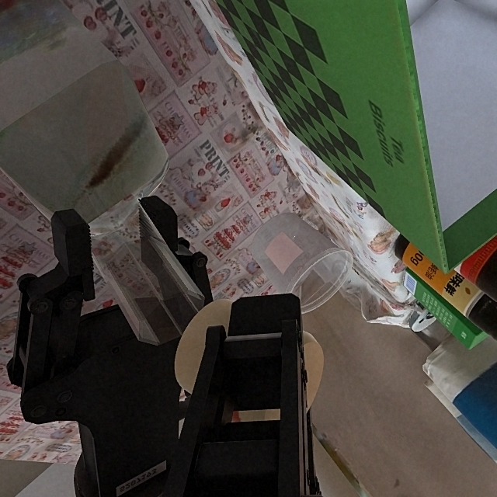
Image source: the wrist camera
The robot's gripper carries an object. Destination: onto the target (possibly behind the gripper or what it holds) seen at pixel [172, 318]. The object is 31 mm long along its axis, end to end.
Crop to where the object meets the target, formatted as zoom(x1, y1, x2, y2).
zoom(110, 260, 280, 430)
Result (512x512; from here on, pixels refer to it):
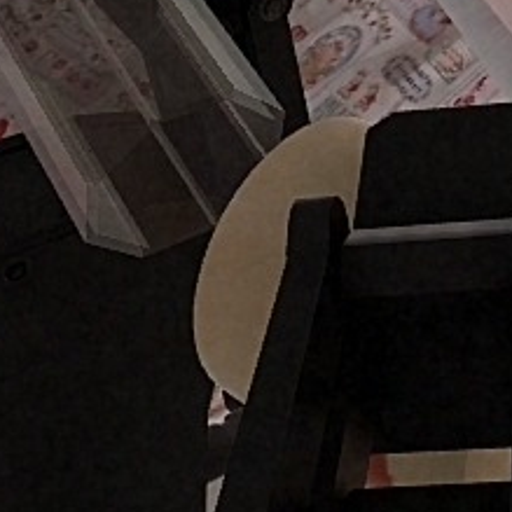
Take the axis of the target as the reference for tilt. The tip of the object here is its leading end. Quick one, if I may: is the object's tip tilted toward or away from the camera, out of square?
Away
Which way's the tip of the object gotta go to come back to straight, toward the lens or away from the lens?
Toward
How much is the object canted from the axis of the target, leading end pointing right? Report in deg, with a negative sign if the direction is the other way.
-21.5
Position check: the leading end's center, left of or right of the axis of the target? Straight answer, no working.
right
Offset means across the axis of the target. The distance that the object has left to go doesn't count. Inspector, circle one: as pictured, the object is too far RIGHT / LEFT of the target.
Right
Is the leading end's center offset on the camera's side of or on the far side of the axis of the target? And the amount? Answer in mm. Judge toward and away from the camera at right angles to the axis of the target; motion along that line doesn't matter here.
1.2 mm to the far side
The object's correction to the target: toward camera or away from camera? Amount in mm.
Toward camera, 1.2 mm.
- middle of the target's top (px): [187, 175]
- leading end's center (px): [304, 256]
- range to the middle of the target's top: 14.7 cm
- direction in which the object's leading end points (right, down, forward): [-0.77, -0.27, 0.58]
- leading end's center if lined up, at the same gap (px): [256, 282]
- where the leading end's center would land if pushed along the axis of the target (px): [233, 152]
